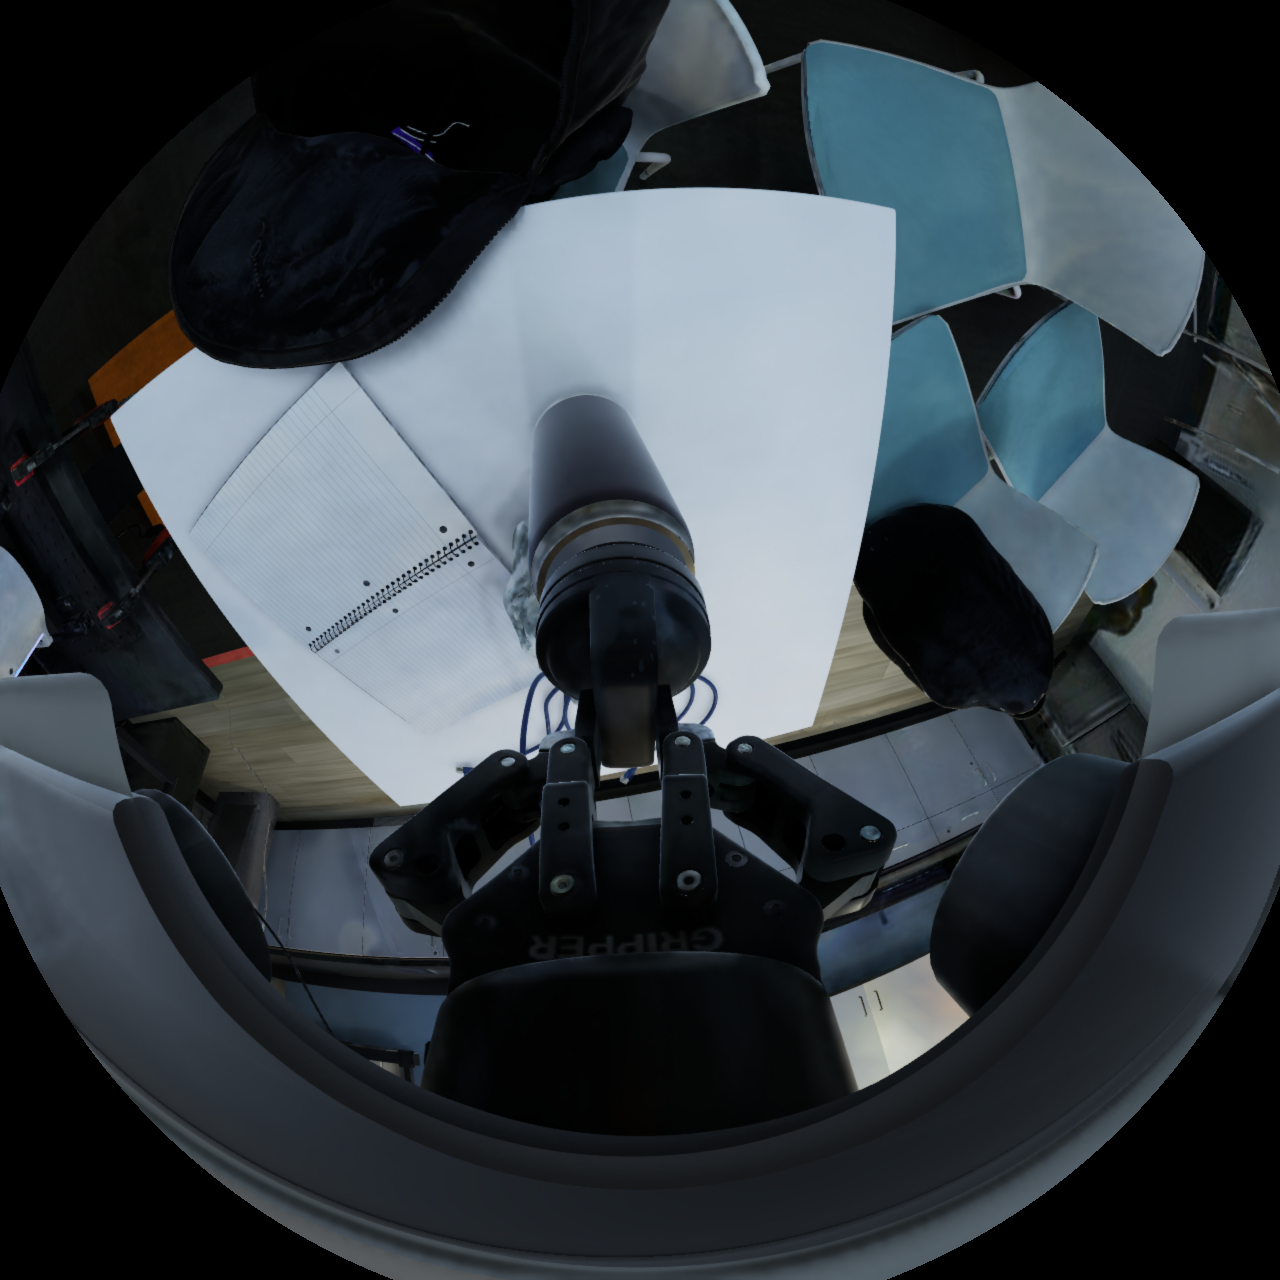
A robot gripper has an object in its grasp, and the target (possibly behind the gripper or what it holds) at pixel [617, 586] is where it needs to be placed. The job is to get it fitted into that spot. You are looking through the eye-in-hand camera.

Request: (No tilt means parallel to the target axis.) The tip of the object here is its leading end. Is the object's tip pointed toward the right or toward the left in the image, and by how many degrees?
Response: Toward the right, 7°
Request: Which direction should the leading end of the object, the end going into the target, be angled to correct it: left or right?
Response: left
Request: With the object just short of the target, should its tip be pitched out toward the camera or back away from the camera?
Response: Out toward the camera
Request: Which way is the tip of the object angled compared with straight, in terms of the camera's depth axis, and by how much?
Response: Away from the camera, 2°
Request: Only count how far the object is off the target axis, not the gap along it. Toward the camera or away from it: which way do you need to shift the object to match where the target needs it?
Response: Toward
